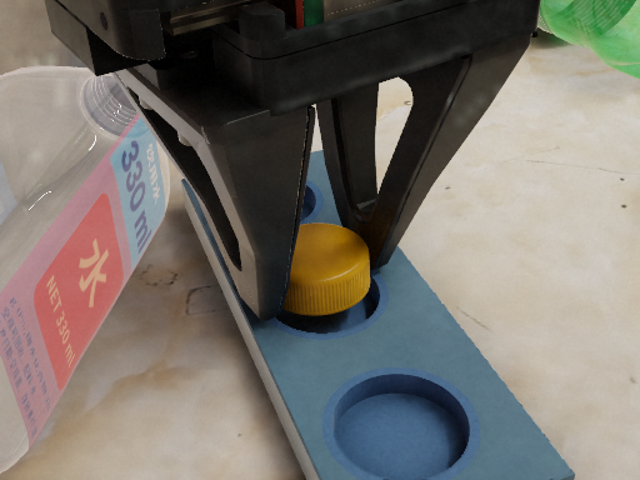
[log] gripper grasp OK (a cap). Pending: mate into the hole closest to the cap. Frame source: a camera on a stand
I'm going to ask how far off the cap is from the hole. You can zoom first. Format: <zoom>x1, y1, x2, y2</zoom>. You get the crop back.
<zoom>260, 180, 460, 380</zoom>
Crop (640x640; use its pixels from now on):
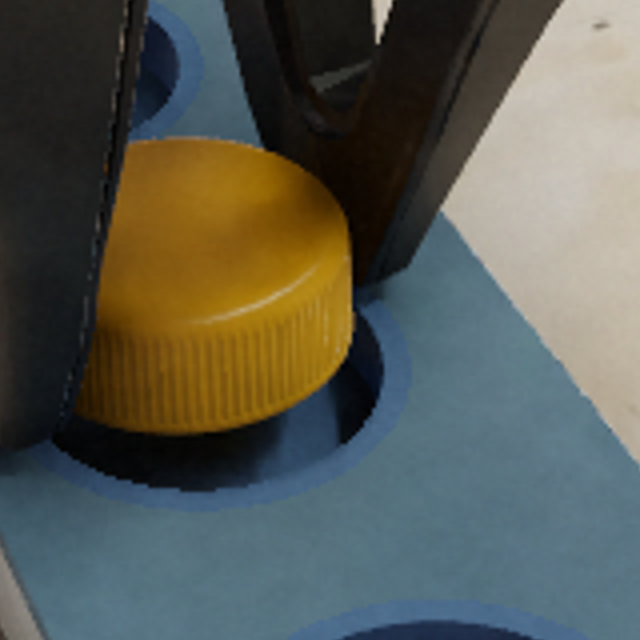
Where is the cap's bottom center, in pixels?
[181, 327]
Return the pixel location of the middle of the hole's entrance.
[200, 365]
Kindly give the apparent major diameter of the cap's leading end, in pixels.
341
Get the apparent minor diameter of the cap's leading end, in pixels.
204
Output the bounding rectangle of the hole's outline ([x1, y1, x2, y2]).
[19, 254, 382, 489]
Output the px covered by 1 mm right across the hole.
11.6
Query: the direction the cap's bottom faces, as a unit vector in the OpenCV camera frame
[0.03, 0.83, 0.56]
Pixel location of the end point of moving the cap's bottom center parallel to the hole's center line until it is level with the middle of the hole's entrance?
[181, 337]
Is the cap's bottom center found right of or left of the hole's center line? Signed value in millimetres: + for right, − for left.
-1.6
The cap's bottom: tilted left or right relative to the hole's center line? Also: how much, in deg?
0.8° right
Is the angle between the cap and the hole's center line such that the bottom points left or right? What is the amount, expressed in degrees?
0.8° right
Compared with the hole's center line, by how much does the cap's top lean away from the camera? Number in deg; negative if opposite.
2.6
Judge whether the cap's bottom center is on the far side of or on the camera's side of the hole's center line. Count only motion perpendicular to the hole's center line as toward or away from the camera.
far side
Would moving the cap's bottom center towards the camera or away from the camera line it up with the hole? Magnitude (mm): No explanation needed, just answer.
3.8 mm towards
